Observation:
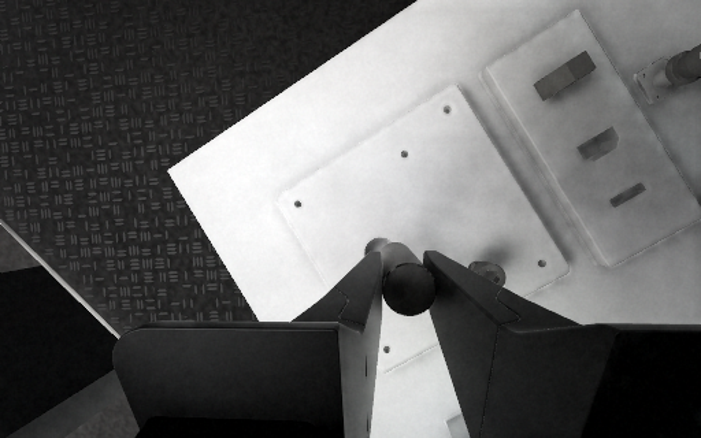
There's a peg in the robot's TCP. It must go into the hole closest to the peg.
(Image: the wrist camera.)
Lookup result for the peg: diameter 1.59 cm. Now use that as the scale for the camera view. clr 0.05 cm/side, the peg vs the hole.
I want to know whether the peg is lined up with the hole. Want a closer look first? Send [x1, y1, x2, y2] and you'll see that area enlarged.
[330, 180, 470, 320]
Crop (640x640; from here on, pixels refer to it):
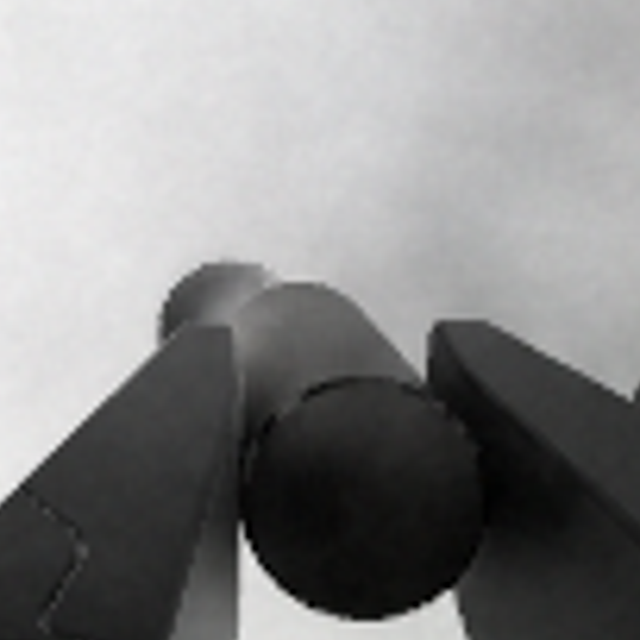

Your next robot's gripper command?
Move the peg 6 mm to the left and 1 mm toward the bottom of the picture. Then slide it straight in.

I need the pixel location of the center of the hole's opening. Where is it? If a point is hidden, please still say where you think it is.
(233, 336)

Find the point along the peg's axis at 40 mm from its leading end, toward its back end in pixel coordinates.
(347, 464)

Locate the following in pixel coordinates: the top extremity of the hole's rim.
(234, 260)

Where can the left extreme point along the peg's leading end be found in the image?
(219, 359)

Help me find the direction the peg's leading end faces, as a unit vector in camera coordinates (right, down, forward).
[0.07, -0.05, 1.00]

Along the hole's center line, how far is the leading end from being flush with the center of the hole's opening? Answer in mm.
Unclear from nearly end-on: about 7 to 24 mm. A look from the side would settle it.

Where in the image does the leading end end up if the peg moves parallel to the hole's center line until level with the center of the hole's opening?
(289, 330)

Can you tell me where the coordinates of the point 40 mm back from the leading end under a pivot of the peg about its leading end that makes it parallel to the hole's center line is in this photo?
(337, 464)
